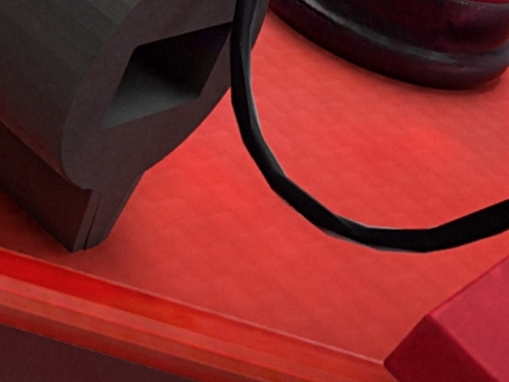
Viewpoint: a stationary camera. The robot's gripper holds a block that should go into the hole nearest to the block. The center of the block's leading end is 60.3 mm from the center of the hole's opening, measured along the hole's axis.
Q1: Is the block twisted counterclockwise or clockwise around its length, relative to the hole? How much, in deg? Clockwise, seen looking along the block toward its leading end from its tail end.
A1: counterclockwise, 10.9 degrees
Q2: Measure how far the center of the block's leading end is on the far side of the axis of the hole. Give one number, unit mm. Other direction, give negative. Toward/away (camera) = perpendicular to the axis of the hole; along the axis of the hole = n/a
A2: 3
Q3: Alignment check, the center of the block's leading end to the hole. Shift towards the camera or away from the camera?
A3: towards
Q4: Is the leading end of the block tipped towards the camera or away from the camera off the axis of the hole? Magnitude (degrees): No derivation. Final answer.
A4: towards, 3.9 degrees
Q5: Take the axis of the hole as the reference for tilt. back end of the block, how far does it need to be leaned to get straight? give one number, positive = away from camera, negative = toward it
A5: -3.9°
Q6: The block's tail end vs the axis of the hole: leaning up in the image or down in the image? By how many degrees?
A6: down, 5.7 degrees
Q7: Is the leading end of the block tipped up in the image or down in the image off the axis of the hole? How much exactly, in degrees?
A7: up, 5.7 degrees
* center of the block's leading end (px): (448, 304)
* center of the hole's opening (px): (168, 74)
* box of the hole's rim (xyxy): [99, 20, 235, 130]
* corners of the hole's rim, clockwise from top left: (134, 46), (235, 20), (198, 99), (99, 130)
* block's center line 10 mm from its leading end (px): (498, 353)
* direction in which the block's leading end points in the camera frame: [-0.61, -0.71, 0.35]
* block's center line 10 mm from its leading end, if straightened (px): (502, 348)
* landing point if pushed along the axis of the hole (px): (171, 82)
